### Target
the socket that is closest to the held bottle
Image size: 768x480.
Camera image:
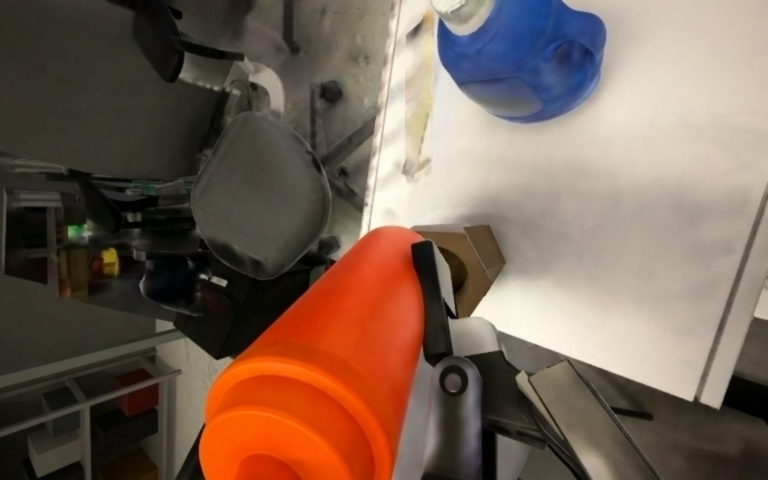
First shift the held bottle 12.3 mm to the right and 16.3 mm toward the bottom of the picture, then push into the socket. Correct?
No. Tilt the held bottle's tail end 10 deg toward the top of the picture, pivoting on its leading end. Then make that move, and guide it straight in.
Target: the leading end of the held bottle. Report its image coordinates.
(394, 266)
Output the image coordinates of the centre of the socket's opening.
(433, 281)
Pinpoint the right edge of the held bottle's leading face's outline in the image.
(438, 268)
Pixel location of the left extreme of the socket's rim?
(398, 279)
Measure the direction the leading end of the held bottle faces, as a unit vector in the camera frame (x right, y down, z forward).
[0.23, -0.28, 0.93]
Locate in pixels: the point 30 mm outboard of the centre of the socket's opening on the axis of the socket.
(428, 296)
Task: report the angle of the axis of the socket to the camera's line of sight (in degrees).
14
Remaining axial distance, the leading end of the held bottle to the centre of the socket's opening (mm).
Unclear from nearly end-on: probably 31 to 51 mm. A side view would settle it.
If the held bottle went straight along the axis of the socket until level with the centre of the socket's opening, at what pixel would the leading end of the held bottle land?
(410, 249)
